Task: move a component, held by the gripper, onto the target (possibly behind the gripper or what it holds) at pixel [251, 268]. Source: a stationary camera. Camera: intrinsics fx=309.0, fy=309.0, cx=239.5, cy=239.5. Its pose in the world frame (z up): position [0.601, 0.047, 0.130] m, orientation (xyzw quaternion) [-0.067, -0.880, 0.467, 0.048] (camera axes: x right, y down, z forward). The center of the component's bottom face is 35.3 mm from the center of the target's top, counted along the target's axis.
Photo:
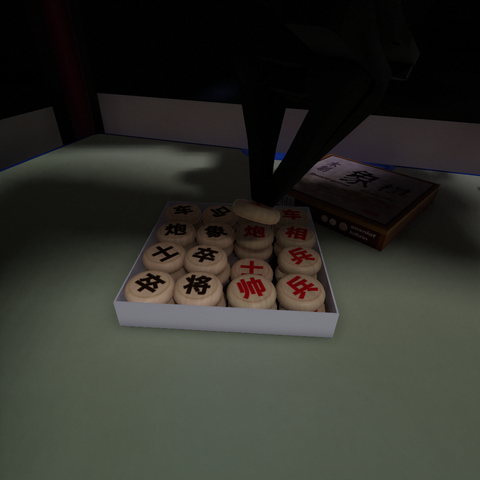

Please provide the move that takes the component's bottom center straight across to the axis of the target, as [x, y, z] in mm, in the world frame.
[-0.1, 0.3, 0.0]

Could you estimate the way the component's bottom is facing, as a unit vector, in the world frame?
[0.32, 0.30, -0.90]

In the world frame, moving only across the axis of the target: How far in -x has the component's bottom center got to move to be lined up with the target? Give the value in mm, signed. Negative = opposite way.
0.1

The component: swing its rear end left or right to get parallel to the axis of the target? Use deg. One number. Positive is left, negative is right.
14

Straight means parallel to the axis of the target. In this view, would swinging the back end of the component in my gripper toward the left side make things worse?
No

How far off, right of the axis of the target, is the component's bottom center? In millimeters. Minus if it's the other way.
-0.2

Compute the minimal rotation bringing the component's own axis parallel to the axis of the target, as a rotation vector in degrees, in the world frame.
[-18, 19, 0]

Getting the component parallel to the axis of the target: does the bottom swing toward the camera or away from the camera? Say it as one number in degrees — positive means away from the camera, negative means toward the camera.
22

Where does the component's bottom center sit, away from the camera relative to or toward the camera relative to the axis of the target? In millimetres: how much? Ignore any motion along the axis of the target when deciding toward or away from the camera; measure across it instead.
away, 0.2 mm

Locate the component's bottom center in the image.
(254, 218)

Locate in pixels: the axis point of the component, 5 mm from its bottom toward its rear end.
(256, 209)

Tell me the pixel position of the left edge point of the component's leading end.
(232, 211)

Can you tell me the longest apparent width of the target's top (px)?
41 px

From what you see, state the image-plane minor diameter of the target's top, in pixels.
26 px

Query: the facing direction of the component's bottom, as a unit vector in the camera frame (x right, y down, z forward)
[-0.28, 0.94, 0.21]

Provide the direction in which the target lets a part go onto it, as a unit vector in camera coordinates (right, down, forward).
[-0.02, 0.83, 0.56]

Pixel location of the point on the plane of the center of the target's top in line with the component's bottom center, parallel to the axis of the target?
(251, 268)
